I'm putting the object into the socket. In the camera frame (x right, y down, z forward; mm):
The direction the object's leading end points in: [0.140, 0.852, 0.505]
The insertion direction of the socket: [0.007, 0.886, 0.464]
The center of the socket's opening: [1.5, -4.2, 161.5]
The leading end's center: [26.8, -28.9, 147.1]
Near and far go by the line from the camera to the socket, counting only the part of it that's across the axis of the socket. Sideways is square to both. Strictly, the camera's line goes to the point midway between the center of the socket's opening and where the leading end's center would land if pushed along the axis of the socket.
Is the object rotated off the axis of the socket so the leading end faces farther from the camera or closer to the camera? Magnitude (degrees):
4 degrees farther
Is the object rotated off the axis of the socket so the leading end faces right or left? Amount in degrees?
7 degrees right
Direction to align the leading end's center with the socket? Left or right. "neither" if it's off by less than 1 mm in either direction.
left
